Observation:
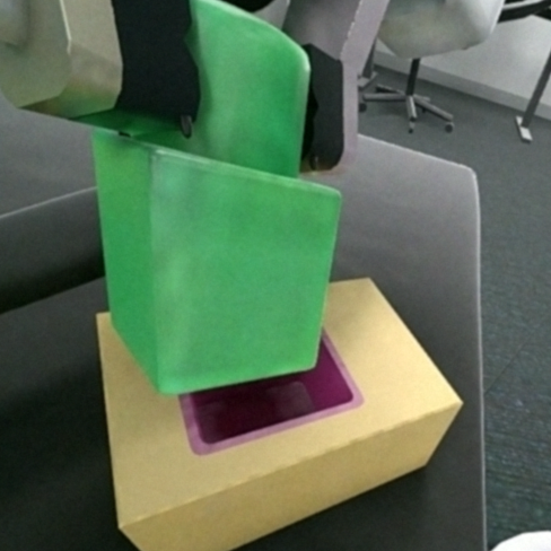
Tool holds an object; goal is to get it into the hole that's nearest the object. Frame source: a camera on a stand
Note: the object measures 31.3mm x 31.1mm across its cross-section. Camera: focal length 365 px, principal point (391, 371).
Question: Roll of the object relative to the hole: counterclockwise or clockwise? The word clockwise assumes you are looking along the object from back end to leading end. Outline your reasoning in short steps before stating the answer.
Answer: Across its leading end, its midline runs from (131, 359) to (281, 340)
Matched to the hole, that would run from (128, 351) to (287, 346)
So it's rolled about 11° counterclockwise
Answer: Counterclockwise
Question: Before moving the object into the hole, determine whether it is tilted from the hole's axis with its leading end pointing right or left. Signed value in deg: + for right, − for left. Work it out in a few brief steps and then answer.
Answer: Leading end at (216, 348)
50 mm back along its center line: (225, 62)
If it were straight, that would be at (160, 48)
The difference has a component of 62.6 px right
At about 8.35 px/mm, that's 62.6 / 8.35 = 7.5 mm
Its back end leans asin(7.5 / 50) = 9° that way, so its leading end points left
Answer: -9
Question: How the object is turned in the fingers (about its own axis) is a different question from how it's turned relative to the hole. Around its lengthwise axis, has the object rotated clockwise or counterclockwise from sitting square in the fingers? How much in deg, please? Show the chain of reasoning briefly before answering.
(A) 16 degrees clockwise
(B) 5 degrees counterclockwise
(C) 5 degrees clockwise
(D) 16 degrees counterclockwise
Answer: Across its leading end, its midline runs from (131, 359) to (281, 340)
Square in the fingers, that would run from (142, 369) to (270, 334)
So it's rolled about 16° clockwise
Answer: A
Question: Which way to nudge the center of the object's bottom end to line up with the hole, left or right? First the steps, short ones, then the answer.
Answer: Leading end at (216, 348), hole at (263, 365)
Gap along the axis ≈ 9.0 mm
Pushed straight in, it lands at (222, 375)
Its miss has a component of 42.6 px left
Scale that way ≈ 4.5 px/mm
Offset = 42.6 / 4.5 = 9.5 mm
Answer: Right
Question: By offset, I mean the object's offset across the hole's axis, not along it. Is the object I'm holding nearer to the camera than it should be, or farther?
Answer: It's nearer than it should be.
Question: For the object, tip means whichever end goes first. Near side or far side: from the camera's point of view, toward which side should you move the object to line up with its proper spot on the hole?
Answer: Far side
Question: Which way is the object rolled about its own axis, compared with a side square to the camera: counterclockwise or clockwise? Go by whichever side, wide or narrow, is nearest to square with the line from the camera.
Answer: Counterclockwise
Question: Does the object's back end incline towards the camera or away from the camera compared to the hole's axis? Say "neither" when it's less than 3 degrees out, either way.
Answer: Away
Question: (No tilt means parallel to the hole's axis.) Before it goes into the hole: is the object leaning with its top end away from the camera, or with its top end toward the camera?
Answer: away
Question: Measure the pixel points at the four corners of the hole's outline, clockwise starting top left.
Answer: (172, 331), (306, 309), (356, 400), (202, 447)
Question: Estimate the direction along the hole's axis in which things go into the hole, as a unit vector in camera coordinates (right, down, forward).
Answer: [-0.22, 0.65, 0.73]
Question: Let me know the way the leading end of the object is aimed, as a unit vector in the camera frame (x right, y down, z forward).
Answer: [-0.23, 0.87, 0.43]
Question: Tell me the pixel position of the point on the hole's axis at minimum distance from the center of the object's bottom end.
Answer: (262, 339)
